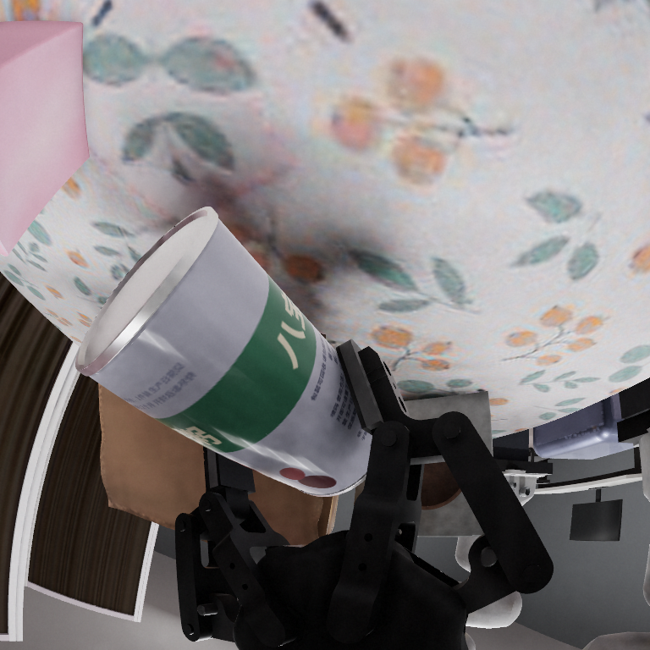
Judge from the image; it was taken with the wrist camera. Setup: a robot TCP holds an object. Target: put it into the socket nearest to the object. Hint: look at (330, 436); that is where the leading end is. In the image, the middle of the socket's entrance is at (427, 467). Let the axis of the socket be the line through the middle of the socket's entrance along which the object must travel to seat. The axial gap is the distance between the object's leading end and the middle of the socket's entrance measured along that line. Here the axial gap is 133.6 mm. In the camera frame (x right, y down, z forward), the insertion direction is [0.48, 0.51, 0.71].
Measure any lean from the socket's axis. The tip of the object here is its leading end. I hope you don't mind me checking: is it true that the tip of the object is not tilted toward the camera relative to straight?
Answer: No
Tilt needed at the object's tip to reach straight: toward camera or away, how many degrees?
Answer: Away, 6°
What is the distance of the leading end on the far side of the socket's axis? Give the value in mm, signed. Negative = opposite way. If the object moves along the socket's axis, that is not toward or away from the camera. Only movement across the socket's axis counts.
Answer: 18.4
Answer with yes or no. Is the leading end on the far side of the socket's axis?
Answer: Yes
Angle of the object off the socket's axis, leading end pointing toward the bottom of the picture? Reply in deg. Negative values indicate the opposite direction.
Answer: 5
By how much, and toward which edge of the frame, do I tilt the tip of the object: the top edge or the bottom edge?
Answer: 5° toward the top edge
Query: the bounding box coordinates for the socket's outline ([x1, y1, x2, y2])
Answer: [389, 429, 467, 506]
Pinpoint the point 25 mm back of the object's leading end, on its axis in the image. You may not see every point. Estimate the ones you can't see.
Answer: (303, 417)
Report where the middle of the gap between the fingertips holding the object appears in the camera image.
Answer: (284, 391)
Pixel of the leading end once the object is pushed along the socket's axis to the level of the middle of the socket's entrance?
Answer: (403, 469)
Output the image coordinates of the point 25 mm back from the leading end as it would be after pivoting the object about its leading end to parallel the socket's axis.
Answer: (304, 423)
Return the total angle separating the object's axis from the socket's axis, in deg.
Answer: 8
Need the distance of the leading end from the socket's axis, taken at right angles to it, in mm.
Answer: 21.4
